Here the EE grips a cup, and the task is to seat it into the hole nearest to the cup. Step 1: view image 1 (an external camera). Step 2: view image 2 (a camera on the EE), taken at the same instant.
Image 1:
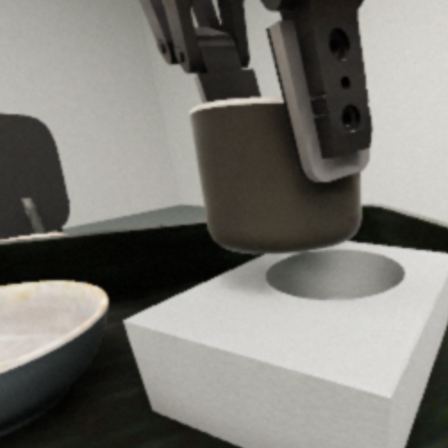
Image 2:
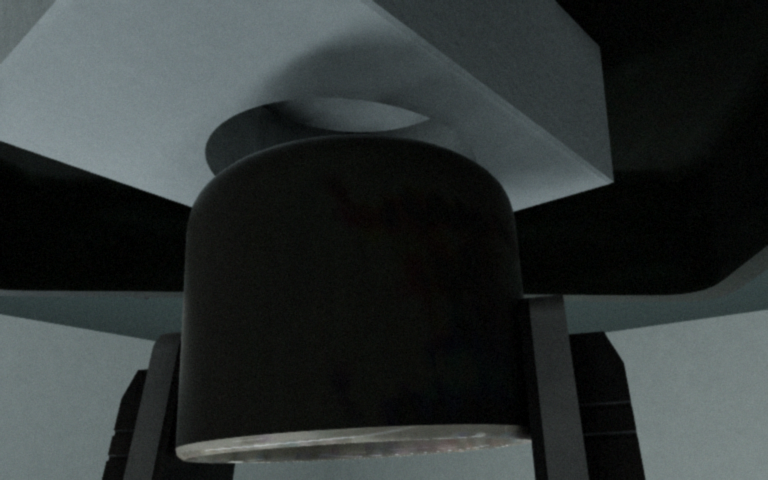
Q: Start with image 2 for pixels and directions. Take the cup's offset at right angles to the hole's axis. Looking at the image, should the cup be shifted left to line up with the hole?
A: Yes
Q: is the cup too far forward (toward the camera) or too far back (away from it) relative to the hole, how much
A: too far forward, 18.1 mm
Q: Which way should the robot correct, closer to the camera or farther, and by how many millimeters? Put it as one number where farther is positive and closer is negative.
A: +18.1 mm
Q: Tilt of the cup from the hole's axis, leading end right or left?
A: Left
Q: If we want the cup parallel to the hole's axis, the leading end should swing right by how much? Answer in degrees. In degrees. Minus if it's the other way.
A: 5
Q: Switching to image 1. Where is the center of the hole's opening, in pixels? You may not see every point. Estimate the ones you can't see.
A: (336, 270)
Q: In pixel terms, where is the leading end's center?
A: (289, 239)
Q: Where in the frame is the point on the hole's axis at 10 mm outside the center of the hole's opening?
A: (335, 247)
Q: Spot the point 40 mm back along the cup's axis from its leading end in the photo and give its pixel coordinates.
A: (277, 126)
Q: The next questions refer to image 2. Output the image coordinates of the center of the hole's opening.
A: (343, 172)
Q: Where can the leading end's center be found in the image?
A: (352, 199)
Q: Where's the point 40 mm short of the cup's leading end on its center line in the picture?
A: (361, 424)
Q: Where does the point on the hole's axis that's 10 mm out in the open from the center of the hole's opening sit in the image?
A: (340, 214)
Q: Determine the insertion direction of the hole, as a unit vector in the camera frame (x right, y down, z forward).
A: [0.03, -0.94, 0.35]
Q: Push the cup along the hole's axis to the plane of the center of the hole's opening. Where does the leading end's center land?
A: (355, 130)
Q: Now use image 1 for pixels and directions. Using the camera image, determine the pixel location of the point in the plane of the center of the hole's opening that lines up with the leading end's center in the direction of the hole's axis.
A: (292, 273)
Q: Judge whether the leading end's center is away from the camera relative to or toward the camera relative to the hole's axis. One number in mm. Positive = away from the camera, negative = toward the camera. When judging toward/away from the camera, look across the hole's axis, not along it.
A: -1.7
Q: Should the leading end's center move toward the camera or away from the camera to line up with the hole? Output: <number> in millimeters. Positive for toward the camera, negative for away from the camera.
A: -1.7
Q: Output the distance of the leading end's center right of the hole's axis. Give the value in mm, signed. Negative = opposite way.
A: -18.2
